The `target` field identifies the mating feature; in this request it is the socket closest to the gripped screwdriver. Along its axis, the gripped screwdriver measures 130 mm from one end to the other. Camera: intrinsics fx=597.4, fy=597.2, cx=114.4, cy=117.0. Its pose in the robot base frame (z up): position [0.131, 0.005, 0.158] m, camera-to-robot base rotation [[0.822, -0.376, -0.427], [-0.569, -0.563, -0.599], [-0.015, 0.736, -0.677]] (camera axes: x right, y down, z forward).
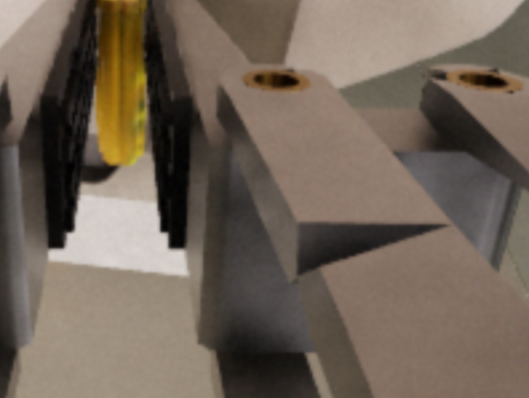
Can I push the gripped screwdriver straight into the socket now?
Not yet. Move the gripped screwdriver 9.2 mm to the left and 1.9 mm away from the viewer. Then guide it straight in.
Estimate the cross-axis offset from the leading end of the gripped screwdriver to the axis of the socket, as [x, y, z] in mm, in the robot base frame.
[-7.7, 5.2, -1.4]
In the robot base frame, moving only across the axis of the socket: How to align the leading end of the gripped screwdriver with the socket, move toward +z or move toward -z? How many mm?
1.4 mm -z
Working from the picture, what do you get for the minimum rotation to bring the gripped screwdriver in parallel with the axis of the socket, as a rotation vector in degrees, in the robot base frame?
[-1, 1, 0]
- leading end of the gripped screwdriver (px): [121, 152]
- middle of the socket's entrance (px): [89, 157]
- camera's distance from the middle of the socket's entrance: 17.2 cm
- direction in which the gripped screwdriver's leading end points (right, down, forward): [0.01, 0.66, 0.75]
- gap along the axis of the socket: 3.8 mm
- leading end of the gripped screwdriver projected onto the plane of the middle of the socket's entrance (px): [121, 161]
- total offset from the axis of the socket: 9.4 mm
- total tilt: 1°
